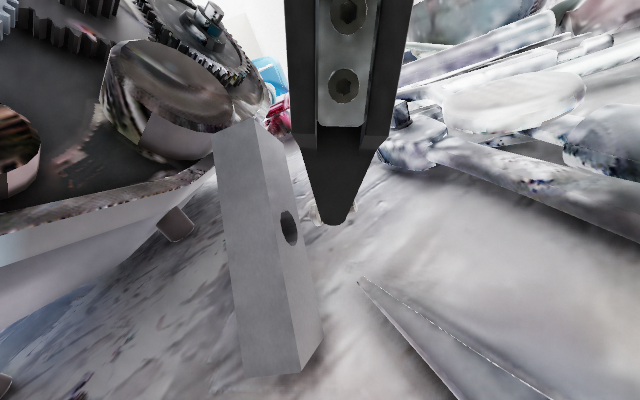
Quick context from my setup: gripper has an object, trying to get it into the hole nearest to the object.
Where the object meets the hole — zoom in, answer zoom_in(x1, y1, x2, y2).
zoom_in(260, 140, 400, 280)
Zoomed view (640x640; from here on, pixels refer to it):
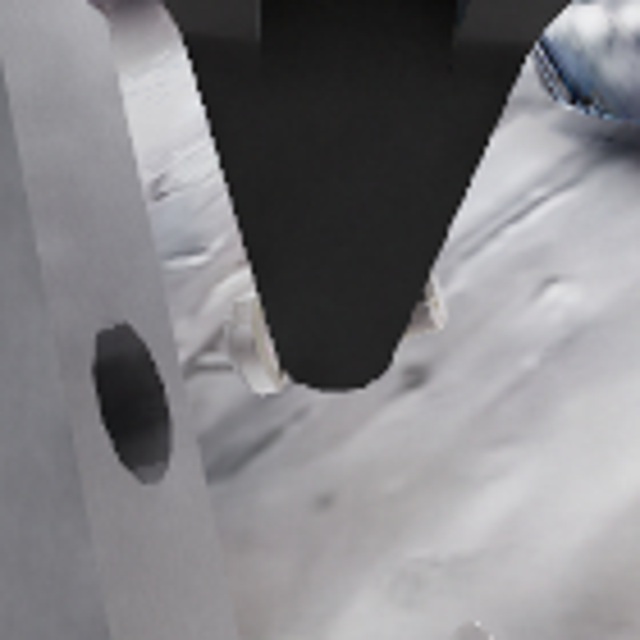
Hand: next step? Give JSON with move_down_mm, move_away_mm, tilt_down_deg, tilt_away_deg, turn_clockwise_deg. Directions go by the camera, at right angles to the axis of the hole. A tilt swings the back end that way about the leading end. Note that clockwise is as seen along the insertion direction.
{"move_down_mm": 1.6, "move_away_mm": -0.8, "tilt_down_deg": 0, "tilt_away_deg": 1, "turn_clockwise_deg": 0}
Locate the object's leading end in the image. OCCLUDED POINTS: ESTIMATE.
[234, 350]
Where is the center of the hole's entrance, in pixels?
[135, 400]
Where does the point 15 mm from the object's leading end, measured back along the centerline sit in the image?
[427, 297]
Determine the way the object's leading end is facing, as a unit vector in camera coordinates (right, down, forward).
[-0.93, 0.27, 0.26]
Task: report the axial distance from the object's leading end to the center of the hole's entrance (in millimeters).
8.5 mm
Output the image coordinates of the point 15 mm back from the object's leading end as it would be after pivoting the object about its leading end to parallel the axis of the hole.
[427, 296]
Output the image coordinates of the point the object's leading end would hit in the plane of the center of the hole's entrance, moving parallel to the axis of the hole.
[133, 379]
